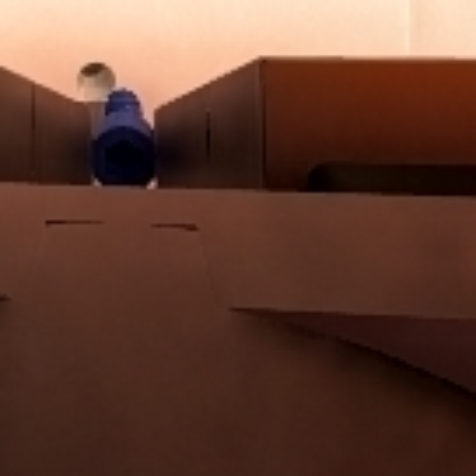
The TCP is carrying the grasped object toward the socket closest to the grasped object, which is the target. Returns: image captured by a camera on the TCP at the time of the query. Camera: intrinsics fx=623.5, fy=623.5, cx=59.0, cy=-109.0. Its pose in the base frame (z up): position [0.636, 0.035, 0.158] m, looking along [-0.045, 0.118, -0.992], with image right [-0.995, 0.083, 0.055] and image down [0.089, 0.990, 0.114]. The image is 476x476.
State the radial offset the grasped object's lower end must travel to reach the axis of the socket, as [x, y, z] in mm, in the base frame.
[5.5, -4.8, 0.0]
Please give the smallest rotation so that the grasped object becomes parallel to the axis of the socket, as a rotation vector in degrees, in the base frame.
[-7, -8, 0]
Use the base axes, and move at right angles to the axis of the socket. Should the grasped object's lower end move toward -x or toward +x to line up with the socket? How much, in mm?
5.5 mm +x
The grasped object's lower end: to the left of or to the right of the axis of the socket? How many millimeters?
4.4 mm right
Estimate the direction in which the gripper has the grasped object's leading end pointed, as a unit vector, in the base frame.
[-0.14, 0.13, -0.98]
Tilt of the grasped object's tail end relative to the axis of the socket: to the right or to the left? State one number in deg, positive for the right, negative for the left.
-7
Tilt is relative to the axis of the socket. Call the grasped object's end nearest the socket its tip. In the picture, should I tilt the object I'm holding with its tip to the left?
Yes
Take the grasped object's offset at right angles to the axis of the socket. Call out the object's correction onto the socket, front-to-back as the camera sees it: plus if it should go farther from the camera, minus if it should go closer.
-5.9 mm
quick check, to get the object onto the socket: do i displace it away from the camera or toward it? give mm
toward the camera, 5.9 mm
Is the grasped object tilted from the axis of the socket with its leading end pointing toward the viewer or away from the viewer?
Away
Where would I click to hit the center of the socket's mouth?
(95, 81)
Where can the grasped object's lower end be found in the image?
(123, 106)
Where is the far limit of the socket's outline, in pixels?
(101, 99)
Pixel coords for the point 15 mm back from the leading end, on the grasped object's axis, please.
(123, 131)
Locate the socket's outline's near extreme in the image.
(90, 63)
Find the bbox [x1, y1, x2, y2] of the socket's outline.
[76, 63, 114, 100]
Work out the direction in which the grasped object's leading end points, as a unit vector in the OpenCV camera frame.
[0.10, 0.00, 1.00]
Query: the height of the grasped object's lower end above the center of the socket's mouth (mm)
3.7
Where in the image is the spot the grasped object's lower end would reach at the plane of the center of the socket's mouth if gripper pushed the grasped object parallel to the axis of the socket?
(120, 99)
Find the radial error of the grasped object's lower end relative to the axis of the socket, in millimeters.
7.3
